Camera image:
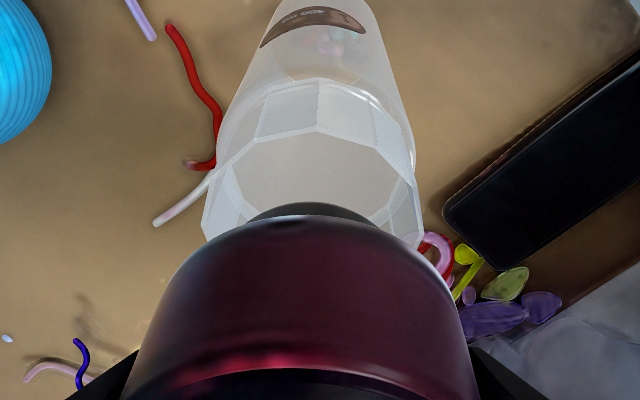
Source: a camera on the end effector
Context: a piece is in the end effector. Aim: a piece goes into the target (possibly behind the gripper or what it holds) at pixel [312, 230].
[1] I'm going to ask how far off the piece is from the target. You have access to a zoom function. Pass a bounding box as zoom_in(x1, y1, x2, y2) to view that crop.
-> zoom_in(80, 10, 470, 400)
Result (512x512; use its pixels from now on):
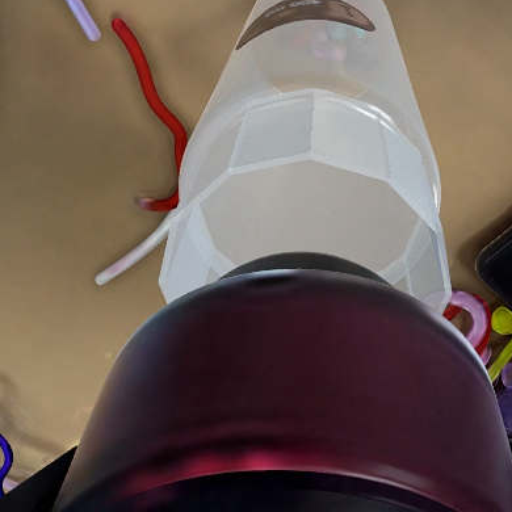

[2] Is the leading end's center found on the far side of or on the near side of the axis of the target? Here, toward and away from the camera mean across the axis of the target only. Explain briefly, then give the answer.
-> Leading end at x=305, y=339, target at x=304, y=288
Gap along the axis ≈ 5.8 mm
Pushed straight in, it lands at x=306, y=322
Its miss has a component of 33.7 px to the far side
Scale that way ≈ 3.73 px/mm
Offset = 33.7 / 3.73 = 9.0 mm
Answer: Far side

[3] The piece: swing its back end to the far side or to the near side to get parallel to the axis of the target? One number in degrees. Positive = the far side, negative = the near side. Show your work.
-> Leading end at x=305, y=339
30 mm back along its center line: x=298, y=450
If it were straight, that would be at x=299, y=451
The difference has a component of 0.7 px to the near side
At about 3.98 px/mm, that's 0.7 / 3.98 = 0.2 mm
Its back end leans asin(0.2 / 30) = 0° that way
Answer: 0
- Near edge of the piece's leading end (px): x=310, y=246
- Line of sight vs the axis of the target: 35°
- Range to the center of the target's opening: 13.9 cm
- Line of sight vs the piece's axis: 39°
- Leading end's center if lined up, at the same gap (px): x=303, y=305
